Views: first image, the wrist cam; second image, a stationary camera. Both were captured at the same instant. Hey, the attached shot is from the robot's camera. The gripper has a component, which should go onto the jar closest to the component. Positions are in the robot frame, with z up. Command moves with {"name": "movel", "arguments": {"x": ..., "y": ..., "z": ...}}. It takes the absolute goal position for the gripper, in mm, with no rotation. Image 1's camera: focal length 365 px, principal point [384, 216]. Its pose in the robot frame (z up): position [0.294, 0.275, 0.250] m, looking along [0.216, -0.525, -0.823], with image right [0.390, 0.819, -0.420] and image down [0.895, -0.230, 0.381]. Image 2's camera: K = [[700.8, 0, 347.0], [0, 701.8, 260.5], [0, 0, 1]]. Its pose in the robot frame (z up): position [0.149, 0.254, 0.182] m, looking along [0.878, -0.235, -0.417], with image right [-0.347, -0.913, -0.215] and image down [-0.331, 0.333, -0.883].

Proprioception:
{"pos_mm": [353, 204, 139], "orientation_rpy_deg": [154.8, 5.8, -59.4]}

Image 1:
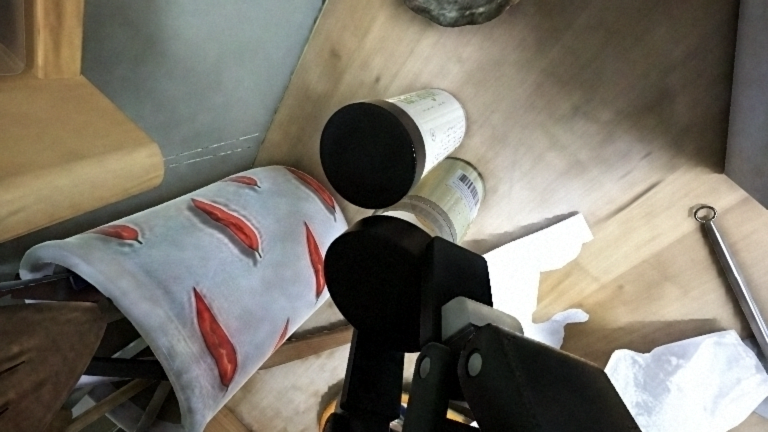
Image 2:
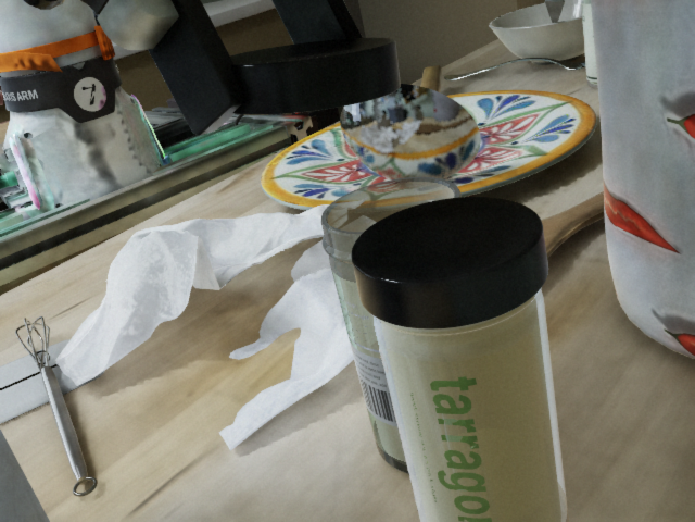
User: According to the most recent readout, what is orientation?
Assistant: [154.8, 5.8, -59.4]
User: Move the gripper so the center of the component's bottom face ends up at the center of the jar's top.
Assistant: {"name": "movel", "arguments": {"x": 360, "y": 185, "z": 97}}
